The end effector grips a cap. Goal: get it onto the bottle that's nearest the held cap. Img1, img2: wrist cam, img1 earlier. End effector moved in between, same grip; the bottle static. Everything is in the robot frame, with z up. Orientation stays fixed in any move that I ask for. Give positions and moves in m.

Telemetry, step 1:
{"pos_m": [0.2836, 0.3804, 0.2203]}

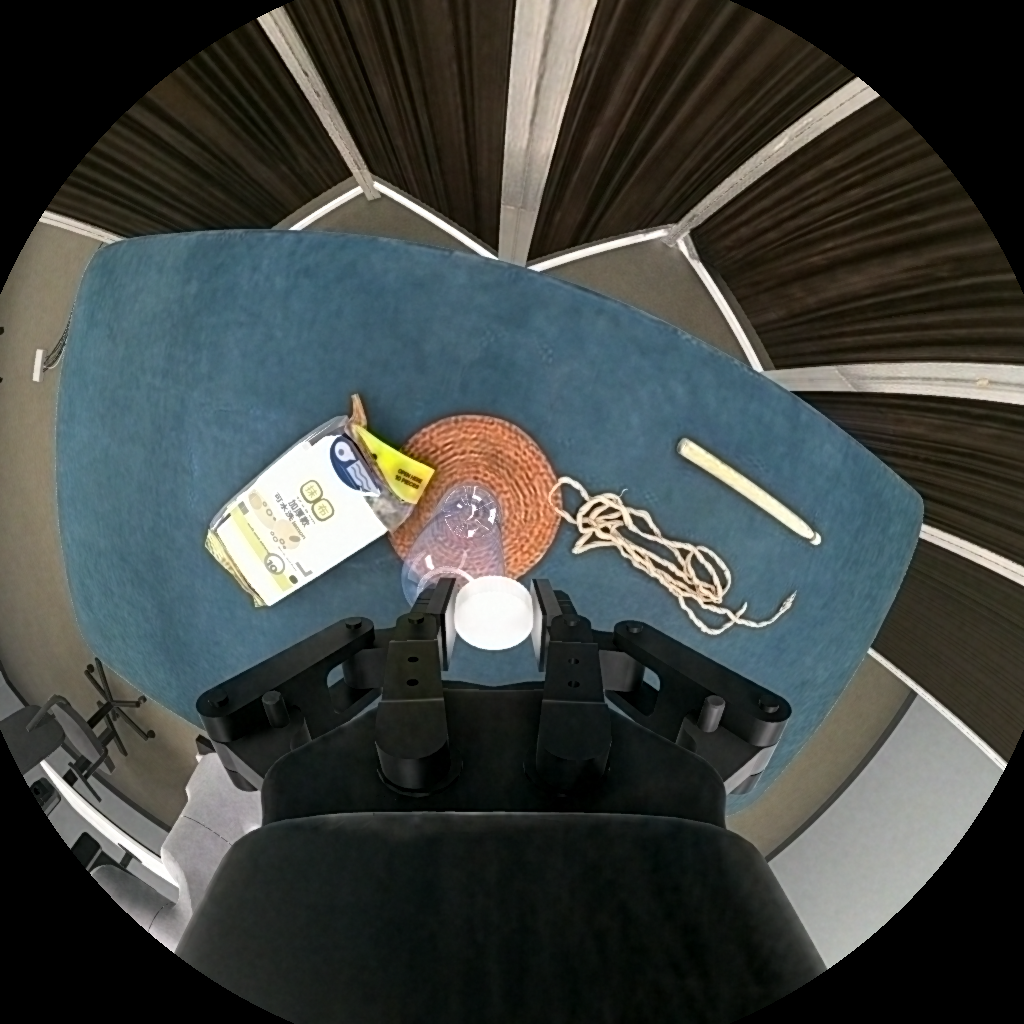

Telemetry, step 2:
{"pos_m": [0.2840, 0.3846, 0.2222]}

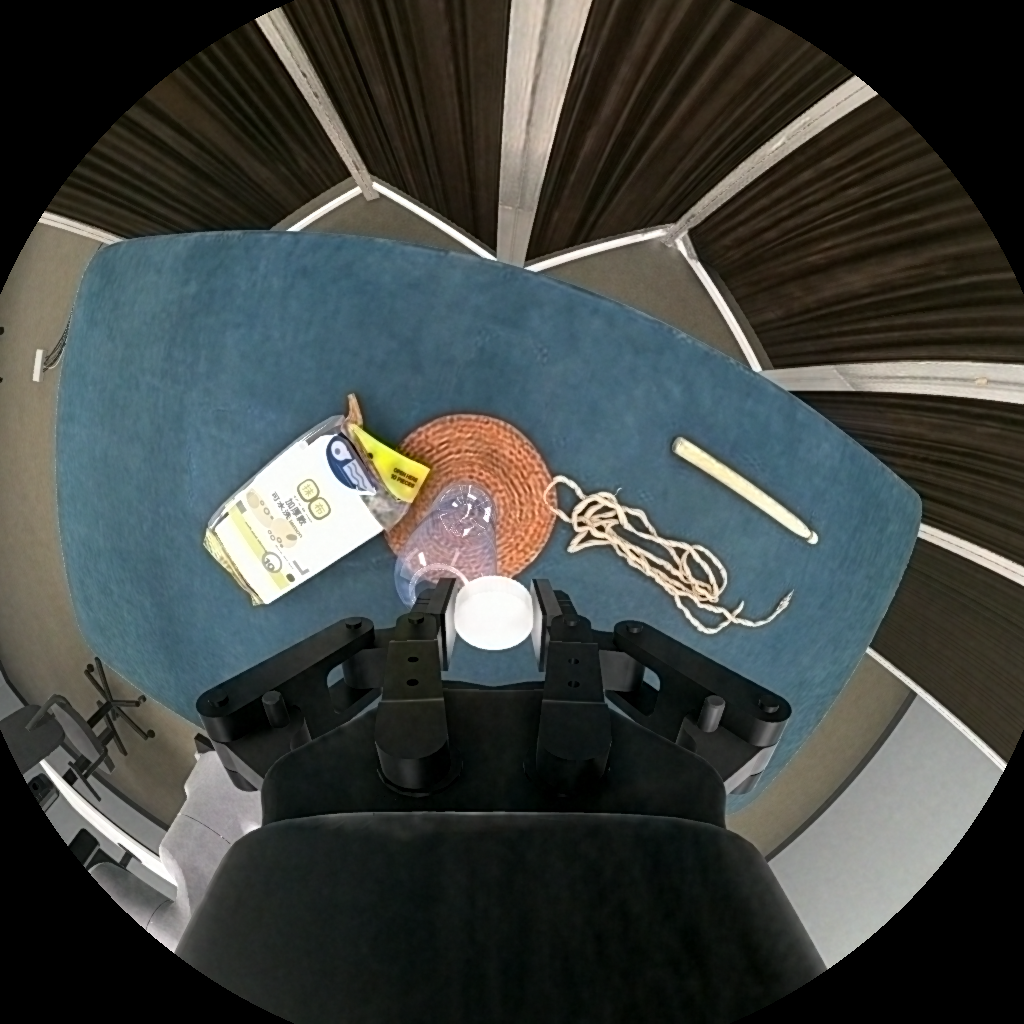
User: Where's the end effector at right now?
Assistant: [0.2840, 0.3846, 0.2222]
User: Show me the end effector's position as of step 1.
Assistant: [0.2836, 0.3804, 0.2203]
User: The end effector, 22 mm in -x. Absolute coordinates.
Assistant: [0.2620, 0.3846, 0.2222]
